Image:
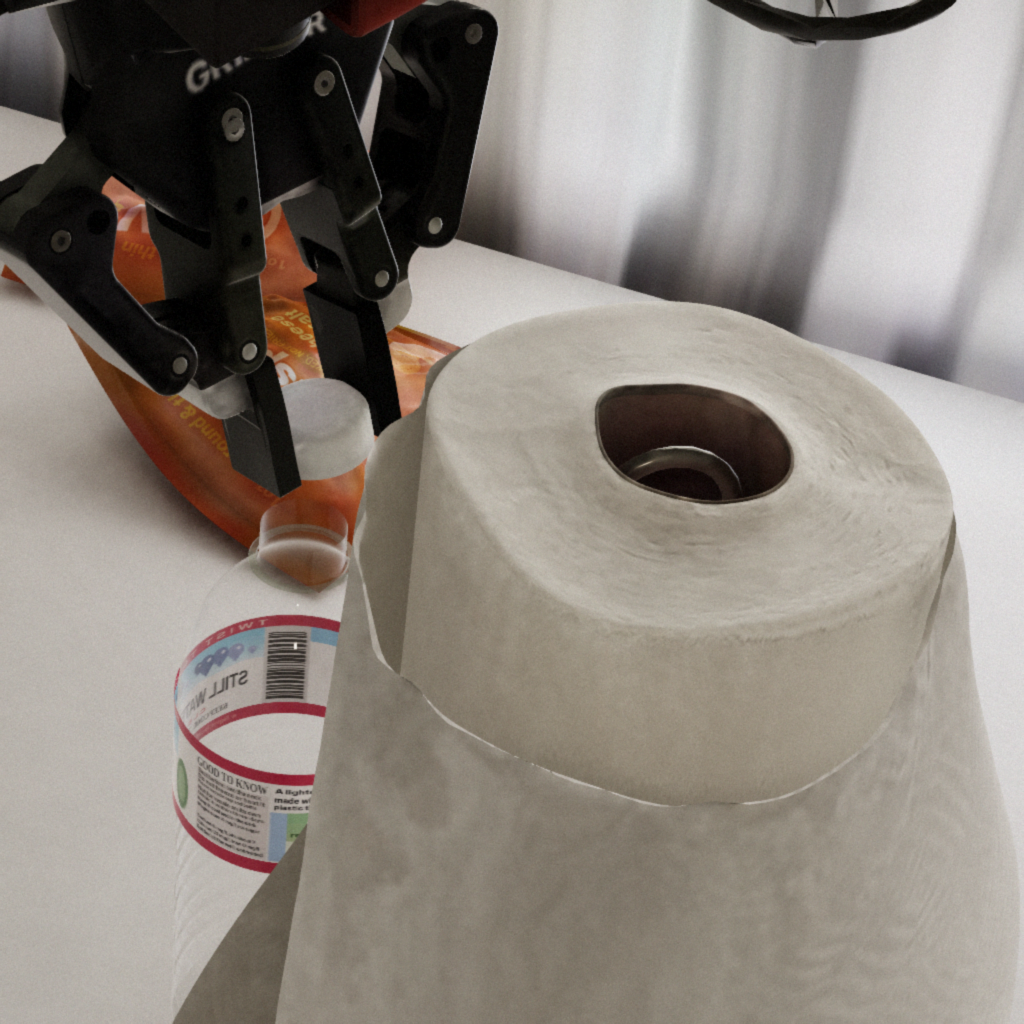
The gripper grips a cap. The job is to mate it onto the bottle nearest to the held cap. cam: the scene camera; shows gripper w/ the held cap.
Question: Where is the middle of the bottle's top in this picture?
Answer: (304, 525)

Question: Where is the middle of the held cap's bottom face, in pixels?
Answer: (318, 446)

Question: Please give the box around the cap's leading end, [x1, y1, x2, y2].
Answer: [261, 411, 374, 481]

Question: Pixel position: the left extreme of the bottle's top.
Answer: (259, 523)

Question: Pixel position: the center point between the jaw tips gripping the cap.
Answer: (319, 449)

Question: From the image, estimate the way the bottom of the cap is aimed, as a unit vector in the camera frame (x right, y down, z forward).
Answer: [0.07, 0.77, 0.63]

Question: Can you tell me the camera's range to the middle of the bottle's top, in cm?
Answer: 67.4 cm

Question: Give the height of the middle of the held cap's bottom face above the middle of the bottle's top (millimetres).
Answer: 24.5 mm

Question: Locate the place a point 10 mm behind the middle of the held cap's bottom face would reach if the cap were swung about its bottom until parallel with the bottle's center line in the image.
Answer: (320, 413)

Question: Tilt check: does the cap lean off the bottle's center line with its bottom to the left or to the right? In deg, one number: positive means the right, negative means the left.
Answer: +10

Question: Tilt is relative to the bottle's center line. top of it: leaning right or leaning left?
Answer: left

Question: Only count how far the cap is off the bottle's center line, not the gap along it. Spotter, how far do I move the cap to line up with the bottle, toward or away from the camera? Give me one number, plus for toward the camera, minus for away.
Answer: +1.3 mm

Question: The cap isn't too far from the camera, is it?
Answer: Yes, it is.

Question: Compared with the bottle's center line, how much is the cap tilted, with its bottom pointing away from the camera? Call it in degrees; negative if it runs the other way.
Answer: +1

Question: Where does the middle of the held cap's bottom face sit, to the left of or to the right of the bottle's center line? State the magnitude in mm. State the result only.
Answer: Right, 2.4 mm

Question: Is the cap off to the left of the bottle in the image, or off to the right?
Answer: It's off to the right.

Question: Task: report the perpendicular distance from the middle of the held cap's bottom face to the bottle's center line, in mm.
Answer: 2.7 mm
